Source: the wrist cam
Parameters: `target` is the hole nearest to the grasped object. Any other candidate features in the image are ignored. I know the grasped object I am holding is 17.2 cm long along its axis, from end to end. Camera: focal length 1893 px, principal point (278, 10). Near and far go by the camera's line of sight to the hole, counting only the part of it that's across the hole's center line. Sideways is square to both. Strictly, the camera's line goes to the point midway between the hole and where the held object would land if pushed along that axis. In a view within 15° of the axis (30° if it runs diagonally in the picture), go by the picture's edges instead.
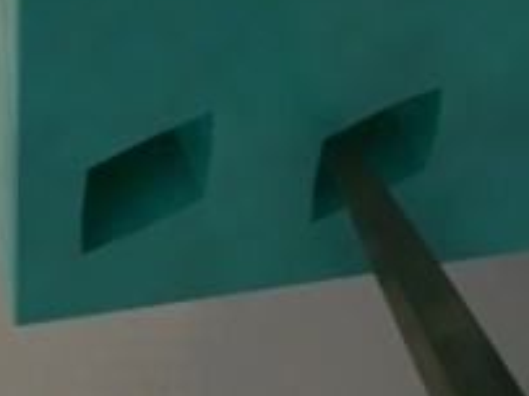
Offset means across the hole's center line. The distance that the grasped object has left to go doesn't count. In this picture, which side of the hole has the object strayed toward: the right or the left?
It has strayed toward the left.
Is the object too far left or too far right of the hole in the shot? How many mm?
Left, 2.2 mm
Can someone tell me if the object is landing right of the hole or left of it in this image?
It's landing left of it.
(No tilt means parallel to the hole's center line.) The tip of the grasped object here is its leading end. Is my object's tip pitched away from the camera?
No.
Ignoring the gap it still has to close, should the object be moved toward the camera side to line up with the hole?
No
